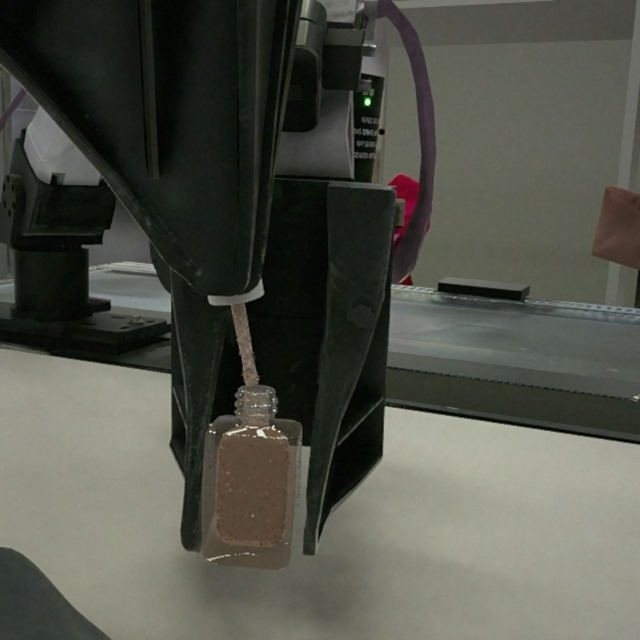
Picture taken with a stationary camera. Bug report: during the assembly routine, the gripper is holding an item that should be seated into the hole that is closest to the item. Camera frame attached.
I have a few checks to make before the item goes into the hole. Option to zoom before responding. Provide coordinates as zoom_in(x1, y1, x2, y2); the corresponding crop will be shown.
zoom_in(170, 290, 320, 440)
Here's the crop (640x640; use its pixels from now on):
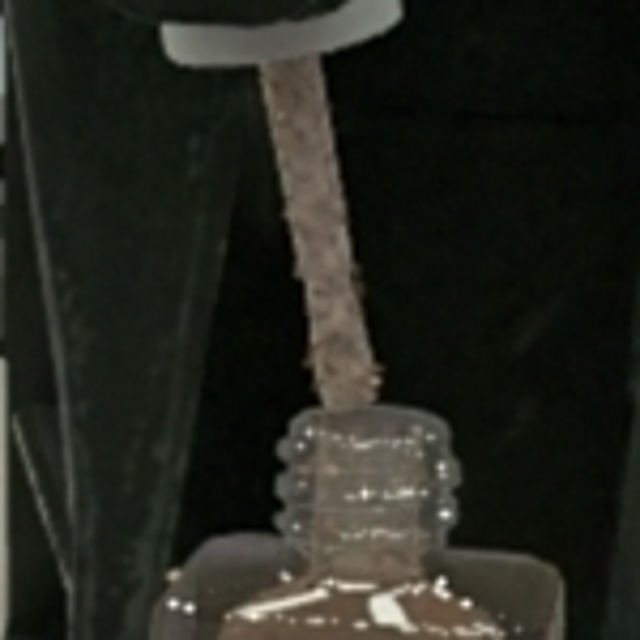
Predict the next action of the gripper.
Swing the item's upper end 10.7° right and 3.6° away from the camera, pivoting on its leading end. Move the item 0.9 mm right and 5.2 mm away from the camera. Then slide it straight in.
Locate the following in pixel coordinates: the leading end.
x=355, y=409
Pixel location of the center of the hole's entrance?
x=369, y=424
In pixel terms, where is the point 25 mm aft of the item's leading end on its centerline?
x=289, y=33
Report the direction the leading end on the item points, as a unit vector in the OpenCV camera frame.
[0.14, 0.96, 0.25]
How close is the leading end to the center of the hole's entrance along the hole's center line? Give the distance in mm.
2.5 mm
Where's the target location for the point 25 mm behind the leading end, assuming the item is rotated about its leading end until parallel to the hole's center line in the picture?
x=364, y=24
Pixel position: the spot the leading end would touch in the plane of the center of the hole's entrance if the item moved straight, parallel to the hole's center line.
x=355, y=446
